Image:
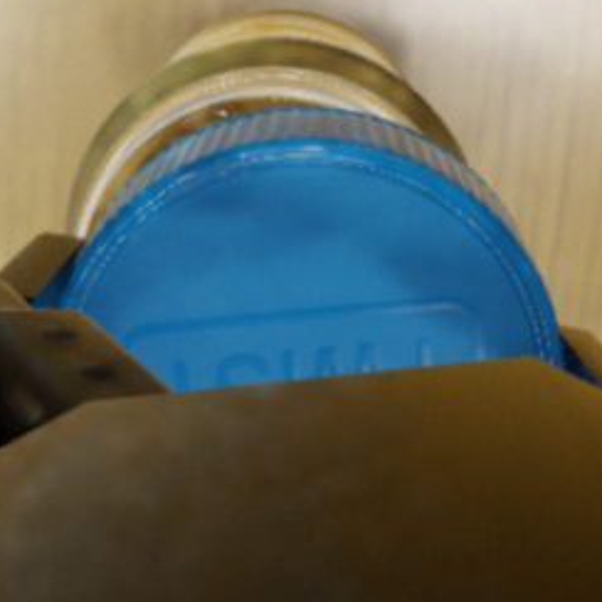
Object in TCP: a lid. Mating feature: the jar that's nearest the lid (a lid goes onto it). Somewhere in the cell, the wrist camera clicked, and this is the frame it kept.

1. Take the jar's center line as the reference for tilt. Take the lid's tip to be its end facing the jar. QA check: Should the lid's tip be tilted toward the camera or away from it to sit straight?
The tip should be tilted 3° away from the camera.
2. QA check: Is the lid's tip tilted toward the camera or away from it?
The tip is tilted 3° toward the camera.
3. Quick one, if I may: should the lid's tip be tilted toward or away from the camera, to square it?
Away
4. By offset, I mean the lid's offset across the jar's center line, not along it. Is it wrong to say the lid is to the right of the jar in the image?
No
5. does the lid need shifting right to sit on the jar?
no
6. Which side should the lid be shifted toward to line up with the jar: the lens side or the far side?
the lens side
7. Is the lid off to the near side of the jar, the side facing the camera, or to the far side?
far
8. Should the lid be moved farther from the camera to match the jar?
No
